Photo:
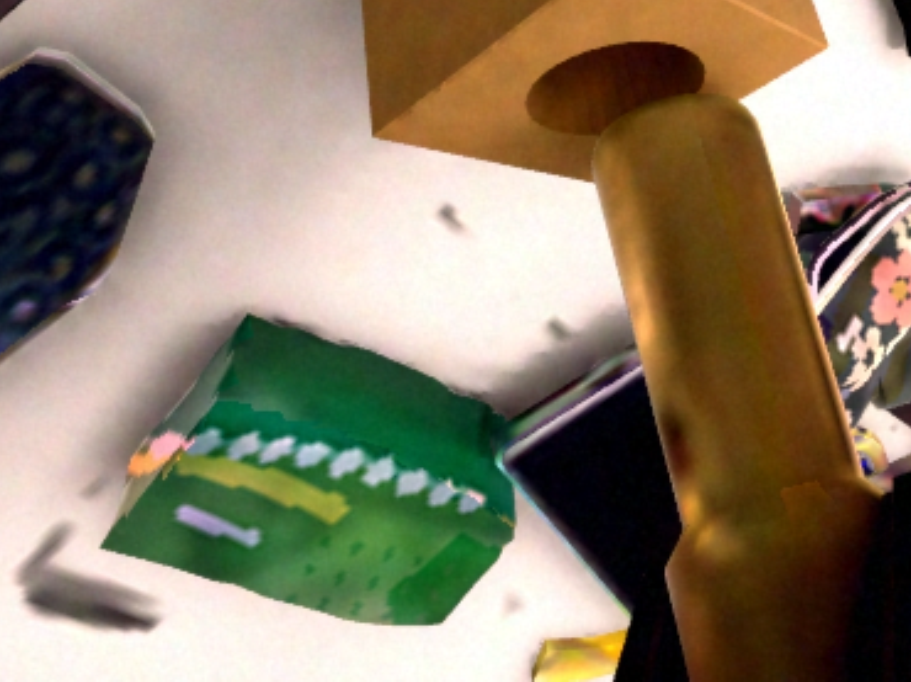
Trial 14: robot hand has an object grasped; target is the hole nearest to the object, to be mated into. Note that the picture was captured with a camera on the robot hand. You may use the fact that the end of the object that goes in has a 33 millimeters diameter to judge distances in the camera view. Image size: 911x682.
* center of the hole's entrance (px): (617, 91)
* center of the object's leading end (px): (673, 139)
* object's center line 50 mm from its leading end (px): (742, 398)
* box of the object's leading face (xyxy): [591, 91, 753, 181]
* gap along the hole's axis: 9.0 mm
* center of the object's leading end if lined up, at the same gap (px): (626, 133)
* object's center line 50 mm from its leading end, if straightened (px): (740, 404)
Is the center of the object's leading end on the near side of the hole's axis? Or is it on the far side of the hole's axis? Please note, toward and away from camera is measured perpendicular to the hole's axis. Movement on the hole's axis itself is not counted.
far side
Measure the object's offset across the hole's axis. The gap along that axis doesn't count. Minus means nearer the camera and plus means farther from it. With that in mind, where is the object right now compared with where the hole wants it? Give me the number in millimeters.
+7.6 mm
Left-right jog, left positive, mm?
8.4 mm
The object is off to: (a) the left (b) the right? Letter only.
b
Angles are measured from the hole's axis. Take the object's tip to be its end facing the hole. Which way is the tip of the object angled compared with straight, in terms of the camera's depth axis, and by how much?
Away from the camera, 5°
